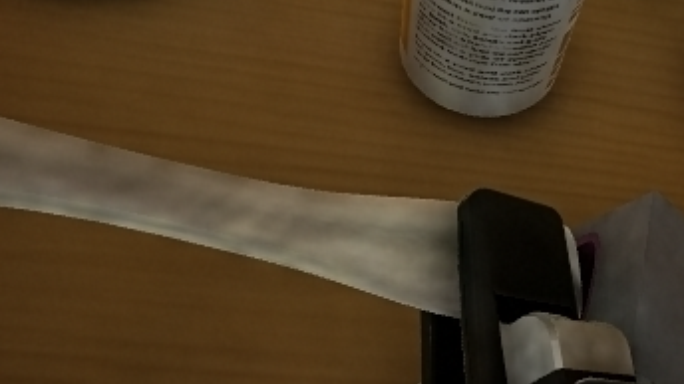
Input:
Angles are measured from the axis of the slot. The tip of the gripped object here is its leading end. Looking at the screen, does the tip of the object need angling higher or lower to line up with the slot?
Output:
Lower
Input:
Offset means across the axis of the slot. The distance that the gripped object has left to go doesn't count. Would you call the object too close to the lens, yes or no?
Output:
Yes
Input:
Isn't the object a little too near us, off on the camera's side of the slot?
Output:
Yes
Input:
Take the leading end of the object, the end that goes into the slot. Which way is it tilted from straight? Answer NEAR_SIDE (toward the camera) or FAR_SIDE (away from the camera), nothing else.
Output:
FAR_SIDE
